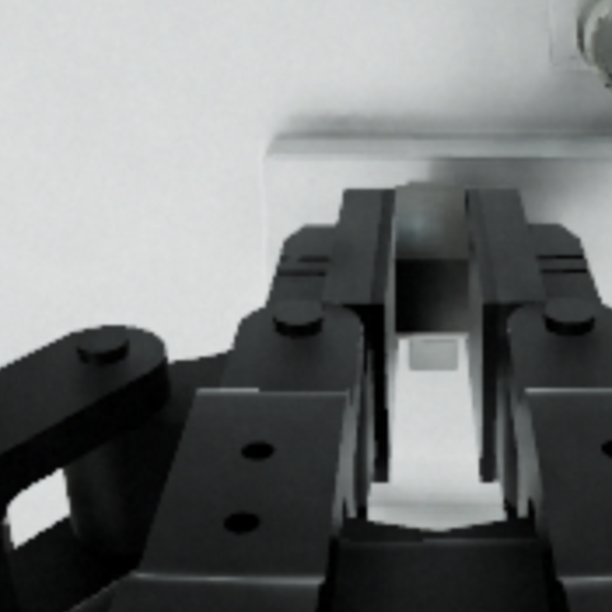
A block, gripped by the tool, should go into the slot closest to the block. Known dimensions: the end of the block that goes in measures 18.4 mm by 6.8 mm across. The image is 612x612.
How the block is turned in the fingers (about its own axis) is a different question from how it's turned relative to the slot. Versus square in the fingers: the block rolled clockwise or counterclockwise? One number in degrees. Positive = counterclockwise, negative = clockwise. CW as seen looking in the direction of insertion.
0
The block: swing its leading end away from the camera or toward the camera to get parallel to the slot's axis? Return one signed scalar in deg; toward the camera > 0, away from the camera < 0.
7
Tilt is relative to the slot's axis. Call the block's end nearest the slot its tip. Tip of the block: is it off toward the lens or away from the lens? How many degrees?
Away from the lens, 7°
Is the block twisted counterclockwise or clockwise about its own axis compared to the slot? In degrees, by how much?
1 deg counterclockwise
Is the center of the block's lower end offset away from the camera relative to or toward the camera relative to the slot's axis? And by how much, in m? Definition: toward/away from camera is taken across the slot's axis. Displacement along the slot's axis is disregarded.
0.0123 m toward
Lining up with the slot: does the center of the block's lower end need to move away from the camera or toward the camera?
away
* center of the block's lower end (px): (431, 243)
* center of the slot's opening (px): (434, 313)
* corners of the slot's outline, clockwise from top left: (408, 252), (460, 253), (458, 371), (408, 370)
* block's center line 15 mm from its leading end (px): (431, 272)
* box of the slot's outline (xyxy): [408, 252, 460, 371]
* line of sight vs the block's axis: 15 deg
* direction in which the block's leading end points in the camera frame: [-0.01, -0.18, 0.98]
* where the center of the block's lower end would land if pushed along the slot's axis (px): (431, 236)
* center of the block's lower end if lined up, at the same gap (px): (434, 320)
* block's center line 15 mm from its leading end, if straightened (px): (431, 286)
